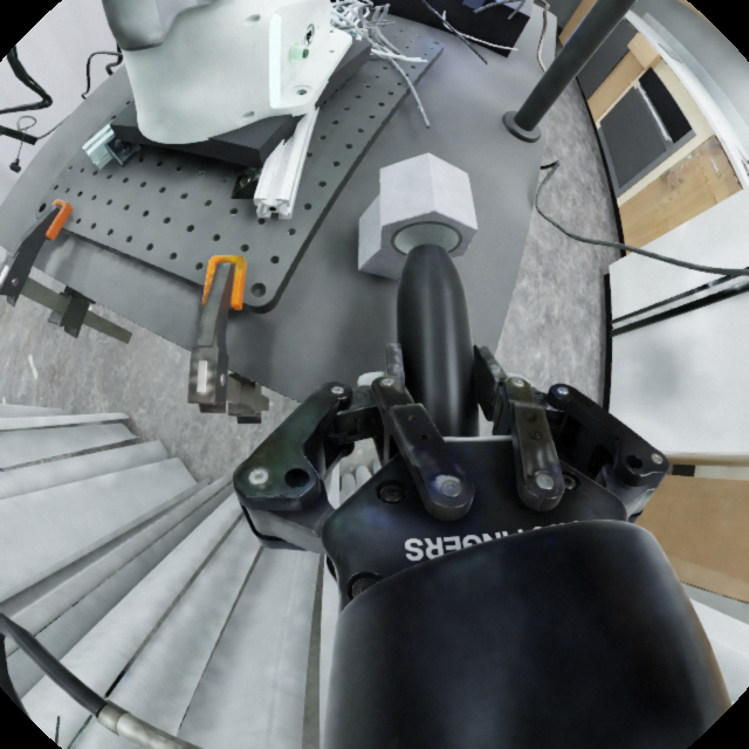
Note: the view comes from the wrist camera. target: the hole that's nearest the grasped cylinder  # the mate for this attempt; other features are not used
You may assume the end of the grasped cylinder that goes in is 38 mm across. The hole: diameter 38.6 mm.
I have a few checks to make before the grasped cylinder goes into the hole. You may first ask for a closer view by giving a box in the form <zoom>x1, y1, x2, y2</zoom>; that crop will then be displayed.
<zoom>220, 210, 520, 510</zoom>
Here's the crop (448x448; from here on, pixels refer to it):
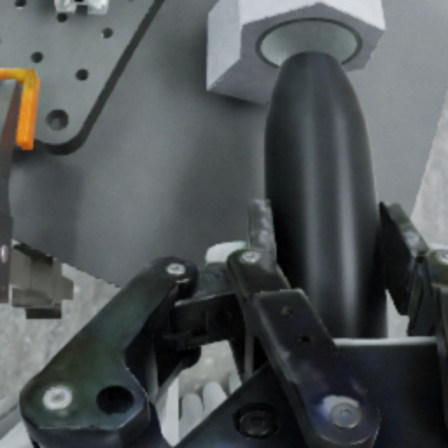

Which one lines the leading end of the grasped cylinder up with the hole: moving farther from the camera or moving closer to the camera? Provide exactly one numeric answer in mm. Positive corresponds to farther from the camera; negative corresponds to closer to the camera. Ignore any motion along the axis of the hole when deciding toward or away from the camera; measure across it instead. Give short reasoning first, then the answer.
Leading end at [310, 68], hole at [309, 47]
Gap along the axis ≈ 10.1 mm
Pushed straight in, it lands at [308, 46]
Its miss has a component of 0.5 px closer to the camera
Scale that way ≈ 1.24 px/mm
Offset = 0.5 / 1.24 = 0.4 mm
Final answer: +0.4

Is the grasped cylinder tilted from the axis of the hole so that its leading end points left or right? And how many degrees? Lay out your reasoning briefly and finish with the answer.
Leading end at [310, 68]
50 mm back along its center line: [319, 180]
If it were straight, that would be at [317, 188]
The difference has a component of 3.1 px right
At about 2.78 px/mm, that's 3.1 / 2.78 = 1.1 mm
Its tail end leans asin(1.1 / 50) = 1° that way, so its leading end points left
Final answer: 1° left

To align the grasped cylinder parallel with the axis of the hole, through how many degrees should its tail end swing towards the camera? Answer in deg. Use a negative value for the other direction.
-9
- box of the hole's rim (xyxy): [261, 21, 356, 69]
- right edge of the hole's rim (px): [356, 45]
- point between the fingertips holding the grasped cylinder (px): [321, 226]
